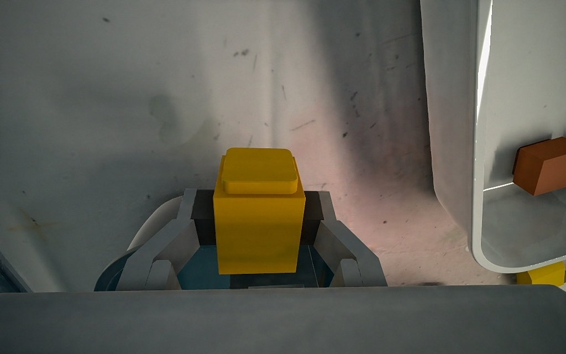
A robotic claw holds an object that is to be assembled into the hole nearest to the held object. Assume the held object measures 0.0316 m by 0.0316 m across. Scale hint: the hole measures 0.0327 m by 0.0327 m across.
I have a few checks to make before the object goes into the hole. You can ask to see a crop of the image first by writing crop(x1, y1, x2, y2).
crop(70, 34, 390, 354)
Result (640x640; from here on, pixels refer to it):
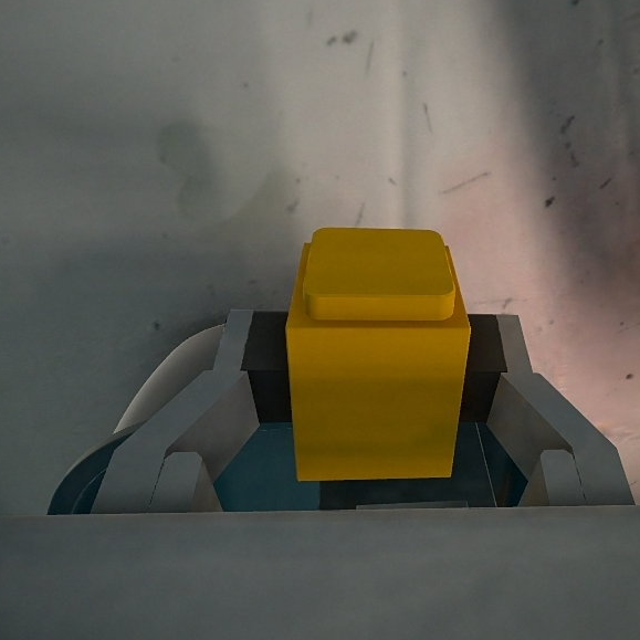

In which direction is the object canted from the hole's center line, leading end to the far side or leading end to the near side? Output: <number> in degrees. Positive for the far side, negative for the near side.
0

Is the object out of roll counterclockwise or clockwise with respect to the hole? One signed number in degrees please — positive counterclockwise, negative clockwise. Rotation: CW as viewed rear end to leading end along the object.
-1

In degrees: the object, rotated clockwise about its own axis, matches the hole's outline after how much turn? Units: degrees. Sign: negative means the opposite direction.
-1

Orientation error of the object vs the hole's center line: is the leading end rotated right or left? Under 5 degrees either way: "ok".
ok

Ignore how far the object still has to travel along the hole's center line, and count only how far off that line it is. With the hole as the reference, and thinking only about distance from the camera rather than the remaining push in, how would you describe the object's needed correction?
Closer to the camera

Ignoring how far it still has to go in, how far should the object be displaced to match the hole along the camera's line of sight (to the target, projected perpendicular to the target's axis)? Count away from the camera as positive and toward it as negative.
-2 mm

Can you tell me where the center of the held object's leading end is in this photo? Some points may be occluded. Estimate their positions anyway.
[374, 423]

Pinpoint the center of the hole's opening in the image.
[417, 554]

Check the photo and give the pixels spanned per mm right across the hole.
3.7

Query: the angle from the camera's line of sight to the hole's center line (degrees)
33 degrees

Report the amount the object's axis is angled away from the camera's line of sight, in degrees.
45 degrees

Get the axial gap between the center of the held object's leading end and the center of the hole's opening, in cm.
4.6 cm

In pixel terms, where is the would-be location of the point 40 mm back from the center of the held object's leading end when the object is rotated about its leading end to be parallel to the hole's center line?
[376, 272]
